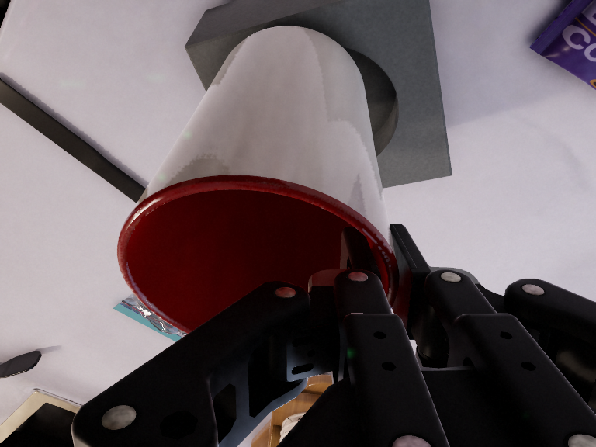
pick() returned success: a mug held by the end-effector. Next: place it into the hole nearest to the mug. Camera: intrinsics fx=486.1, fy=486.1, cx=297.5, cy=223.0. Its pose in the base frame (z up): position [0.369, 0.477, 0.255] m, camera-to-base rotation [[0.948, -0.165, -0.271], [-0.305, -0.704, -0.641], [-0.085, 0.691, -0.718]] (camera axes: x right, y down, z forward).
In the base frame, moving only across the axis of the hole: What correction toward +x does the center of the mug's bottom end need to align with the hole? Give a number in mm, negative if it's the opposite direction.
10.6
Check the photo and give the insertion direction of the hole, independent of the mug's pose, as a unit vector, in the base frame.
[0.00, 0.00, -1.00]
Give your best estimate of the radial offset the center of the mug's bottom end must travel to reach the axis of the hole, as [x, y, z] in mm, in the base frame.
[10.6, -16.9, 0.0]
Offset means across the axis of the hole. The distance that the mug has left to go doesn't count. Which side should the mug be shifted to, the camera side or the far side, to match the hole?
The far side, 11.2 mm.
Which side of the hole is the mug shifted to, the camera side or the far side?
The camera side, 11.2 mm.
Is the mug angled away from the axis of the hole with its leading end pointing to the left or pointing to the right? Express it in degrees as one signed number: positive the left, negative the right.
0
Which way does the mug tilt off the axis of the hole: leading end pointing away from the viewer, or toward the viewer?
toward
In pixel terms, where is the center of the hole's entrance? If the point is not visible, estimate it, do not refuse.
[324, 116]
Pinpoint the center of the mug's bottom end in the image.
[291, 94]
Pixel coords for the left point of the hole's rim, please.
[251, 106]
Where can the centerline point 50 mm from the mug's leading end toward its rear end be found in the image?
[279, 164]
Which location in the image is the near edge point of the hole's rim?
[335, 45]
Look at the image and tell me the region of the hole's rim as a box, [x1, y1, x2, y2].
[251, 44, 398, 174]
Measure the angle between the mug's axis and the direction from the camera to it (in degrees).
32 deg
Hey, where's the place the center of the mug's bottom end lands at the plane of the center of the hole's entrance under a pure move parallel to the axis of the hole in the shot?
[292, 90]
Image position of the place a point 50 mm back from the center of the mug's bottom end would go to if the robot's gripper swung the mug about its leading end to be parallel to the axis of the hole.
[279, 159]
